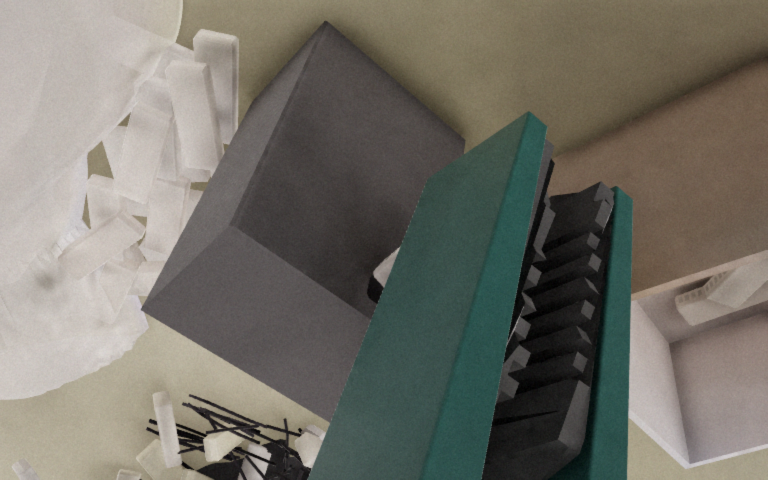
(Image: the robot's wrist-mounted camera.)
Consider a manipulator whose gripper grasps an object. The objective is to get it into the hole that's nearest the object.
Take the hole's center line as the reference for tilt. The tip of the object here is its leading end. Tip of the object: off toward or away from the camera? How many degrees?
Toward, 5°
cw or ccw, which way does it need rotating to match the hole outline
ccw
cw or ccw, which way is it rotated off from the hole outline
cw
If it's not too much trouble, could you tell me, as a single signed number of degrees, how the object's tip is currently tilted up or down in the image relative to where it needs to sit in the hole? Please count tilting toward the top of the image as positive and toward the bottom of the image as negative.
-3°
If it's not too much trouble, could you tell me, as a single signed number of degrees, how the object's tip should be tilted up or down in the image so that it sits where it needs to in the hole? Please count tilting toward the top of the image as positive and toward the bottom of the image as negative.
+3°
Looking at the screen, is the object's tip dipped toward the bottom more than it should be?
Yes
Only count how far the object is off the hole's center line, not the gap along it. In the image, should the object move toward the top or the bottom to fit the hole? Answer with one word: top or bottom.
bottom
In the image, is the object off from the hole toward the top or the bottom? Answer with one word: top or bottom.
top
